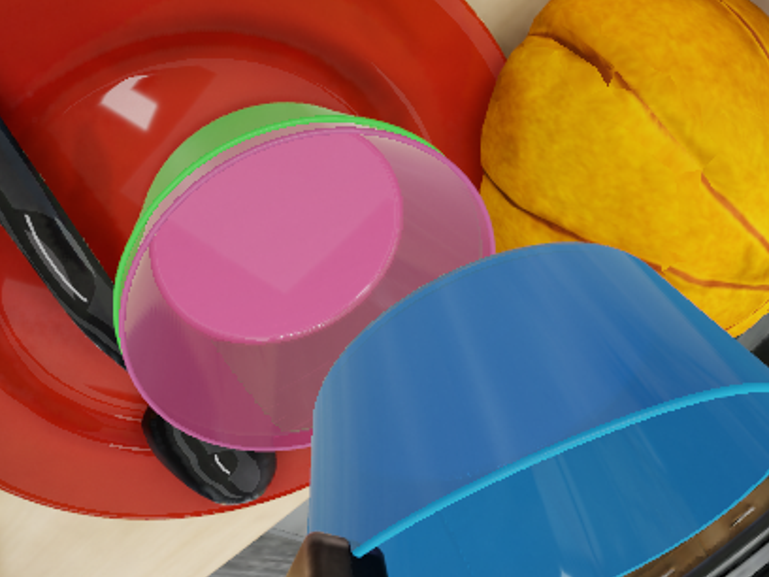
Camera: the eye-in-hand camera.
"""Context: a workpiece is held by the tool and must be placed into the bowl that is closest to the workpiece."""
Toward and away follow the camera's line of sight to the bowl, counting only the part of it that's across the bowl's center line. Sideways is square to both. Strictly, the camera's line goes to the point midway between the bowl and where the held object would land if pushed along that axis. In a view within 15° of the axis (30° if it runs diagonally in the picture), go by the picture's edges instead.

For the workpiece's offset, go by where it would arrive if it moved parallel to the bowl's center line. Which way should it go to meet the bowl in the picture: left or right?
Left
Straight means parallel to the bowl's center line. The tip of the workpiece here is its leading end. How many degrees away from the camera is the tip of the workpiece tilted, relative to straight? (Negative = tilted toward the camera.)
-4.3°
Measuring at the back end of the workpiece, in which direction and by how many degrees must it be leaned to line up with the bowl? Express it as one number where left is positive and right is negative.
-9.0°
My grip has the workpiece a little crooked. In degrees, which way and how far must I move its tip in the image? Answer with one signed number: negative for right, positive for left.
9.0°
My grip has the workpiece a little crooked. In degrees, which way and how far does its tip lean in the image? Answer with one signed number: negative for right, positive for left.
-9.0°
